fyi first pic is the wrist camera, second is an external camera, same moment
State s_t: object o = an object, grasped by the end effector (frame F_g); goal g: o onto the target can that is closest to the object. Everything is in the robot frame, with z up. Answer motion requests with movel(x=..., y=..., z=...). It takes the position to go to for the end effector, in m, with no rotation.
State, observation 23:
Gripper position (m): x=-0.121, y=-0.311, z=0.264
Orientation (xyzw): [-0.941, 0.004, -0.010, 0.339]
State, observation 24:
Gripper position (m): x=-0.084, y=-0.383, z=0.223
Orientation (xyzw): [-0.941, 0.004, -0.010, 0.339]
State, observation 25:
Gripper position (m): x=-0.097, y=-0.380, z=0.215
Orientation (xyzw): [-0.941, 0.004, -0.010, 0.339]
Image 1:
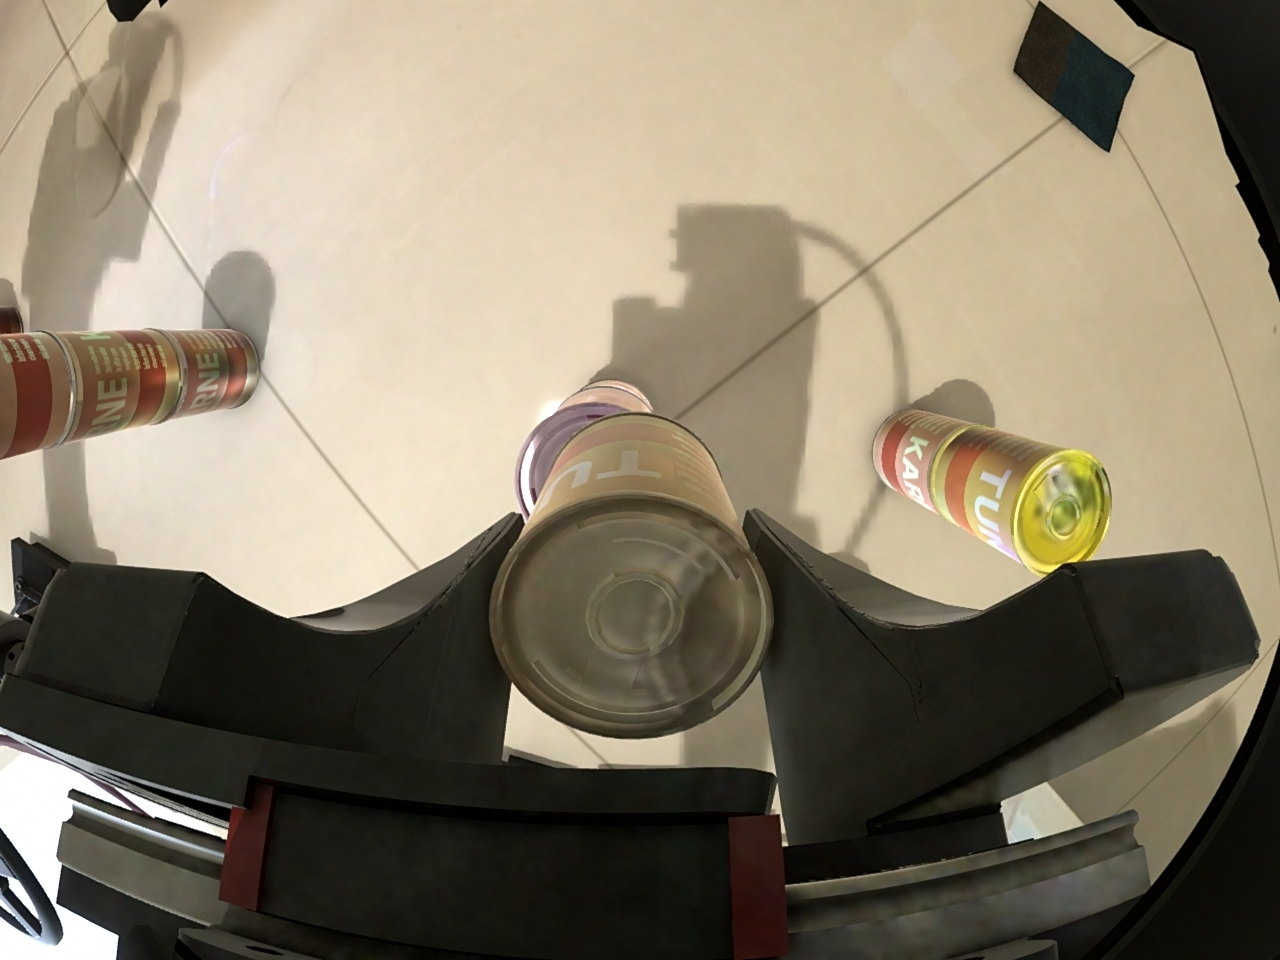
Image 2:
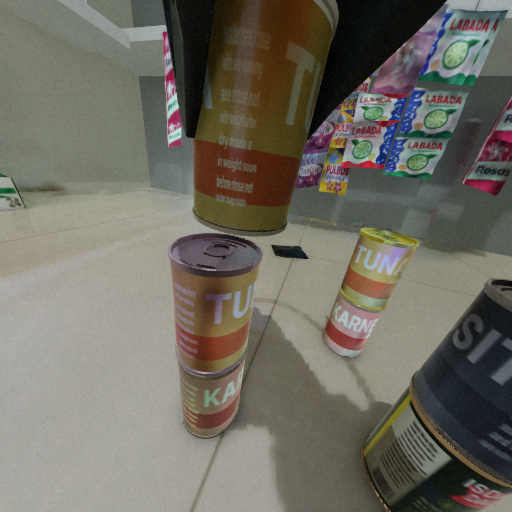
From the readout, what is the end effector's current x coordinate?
-0.097 m

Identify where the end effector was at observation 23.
x=-0.121, y=-0.311, z=0.264
